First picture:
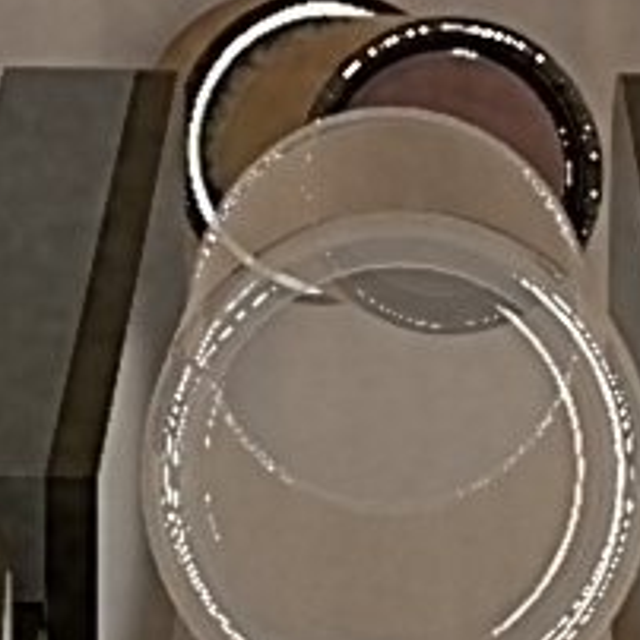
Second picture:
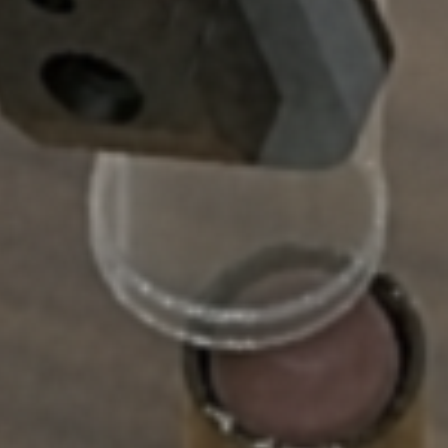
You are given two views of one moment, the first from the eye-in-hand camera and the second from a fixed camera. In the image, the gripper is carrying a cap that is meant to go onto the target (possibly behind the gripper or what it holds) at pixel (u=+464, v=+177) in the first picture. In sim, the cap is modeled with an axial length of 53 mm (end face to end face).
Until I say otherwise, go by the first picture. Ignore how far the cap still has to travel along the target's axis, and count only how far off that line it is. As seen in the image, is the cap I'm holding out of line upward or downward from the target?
downward
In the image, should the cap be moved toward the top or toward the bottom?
Top
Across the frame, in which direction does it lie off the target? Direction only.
left
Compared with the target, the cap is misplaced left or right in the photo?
Left
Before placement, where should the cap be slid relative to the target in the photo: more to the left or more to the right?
It should be slid more to the right.
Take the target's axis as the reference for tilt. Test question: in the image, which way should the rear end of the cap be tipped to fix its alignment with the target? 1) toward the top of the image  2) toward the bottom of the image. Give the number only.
1
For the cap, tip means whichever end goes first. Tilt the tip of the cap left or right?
Left
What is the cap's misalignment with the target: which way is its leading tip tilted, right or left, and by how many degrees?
Right, 9 degrees
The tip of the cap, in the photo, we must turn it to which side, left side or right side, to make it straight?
left
